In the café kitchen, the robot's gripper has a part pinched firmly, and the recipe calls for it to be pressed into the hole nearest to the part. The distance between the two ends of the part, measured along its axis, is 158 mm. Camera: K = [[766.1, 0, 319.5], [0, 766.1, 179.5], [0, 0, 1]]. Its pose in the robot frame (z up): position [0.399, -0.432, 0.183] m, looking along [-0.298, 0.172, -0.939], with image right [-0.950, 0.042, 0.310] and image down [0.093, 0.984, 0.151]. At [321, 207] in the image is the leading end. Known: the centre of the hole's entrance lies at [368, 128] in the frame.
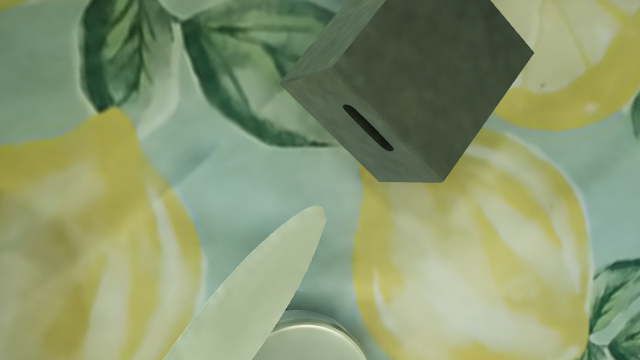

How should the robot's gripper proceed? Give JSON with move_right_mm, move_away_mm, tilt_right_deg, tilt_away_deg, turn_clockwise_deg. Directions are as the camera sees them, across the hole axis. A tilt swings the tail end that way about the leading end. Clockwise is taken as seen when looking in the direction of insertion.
{"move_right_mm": -2.0, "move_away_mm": -1.6, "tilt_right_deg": 0, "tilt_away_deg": 12, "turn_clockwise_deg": 0}

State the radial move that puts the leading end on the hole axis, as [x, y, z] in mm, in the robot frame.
[1.6, -1.9, 0.7]

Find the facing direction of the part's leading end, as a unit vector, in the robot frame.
[-0.72, -0.58, -0.39]

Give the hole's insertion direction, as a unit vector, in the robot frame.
[-0.71, -0.68, -0.20]

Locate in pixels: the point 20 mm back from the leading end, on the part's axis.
[259, 290]

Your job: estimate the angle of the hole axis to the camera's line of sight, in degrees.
68 degrees

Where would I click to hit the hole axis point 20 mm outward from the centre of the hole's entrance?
[306, 209]

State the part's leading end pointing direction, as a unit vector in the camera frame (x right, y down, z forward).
[0.53, -0.69, 0.48]

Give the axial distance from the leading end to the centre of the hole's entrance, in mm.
18 mm

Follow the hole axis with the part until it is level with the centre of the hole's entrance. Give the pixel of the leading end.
[374, 136]

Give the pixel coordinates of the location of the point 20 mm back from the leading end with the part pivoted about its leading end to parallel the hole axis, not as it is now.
[255, 294]
